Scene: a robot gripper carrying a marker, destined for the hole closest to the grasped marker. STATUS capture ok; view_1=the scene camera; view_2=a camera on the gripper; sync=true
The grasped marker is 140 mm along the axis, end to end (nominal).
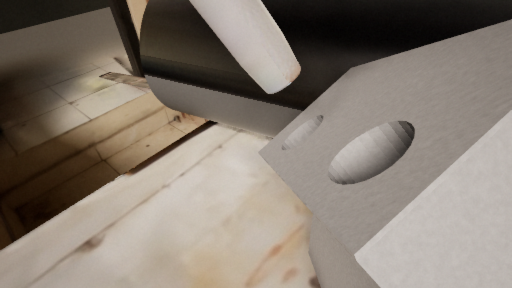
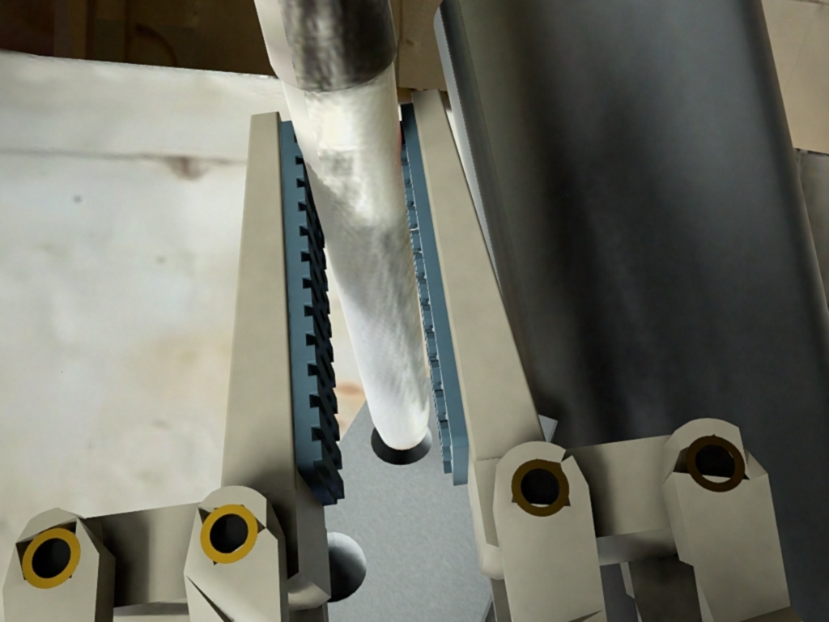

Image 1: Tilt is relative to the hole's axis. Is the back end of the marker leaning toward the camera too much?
Yes
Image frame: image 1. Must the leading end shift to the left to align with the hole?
yes
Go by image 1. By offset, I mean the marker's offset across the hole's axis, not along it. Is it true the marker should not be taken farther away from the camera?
No
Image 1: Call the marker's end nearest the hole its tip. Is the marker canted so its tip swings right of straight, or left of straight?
Left
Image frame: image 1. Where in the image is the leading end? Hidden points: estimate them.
[284, 82]
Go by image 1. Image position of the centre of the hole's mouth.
[301, 133]
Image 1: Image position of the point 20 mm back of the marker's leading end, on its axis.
[242, 27]
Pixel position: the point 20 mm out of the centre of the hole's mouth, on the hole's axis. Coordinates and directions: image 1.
[263, 88]
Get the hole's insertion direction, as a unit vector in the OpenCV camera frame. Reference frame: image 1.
[0.66, 0.73, 0.19]
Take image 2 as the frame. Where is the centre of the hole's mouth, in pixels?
[400, 437]
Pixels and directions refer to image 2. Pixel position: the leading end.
[403, 428]
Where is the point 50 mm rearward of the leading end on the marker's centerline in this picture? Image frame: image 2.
[382, 321]
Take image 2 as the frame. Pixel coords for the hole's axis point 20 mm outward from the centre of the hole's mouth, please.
[400, 393]
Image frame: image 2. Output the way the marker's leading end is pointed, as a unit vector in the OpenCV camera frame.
[0.07, 0.57, 0.82]
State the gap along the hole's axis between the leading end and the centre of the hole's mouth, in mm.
18 mm
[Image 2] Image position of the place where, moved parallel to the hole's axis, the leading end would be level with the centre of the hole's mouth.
[403, 466]
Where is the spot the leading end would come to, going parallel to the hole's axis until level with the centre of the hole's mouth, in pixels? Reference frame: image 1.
[319, 125]
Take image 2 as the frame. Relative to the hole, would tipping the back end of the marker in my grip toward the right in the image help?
Yes
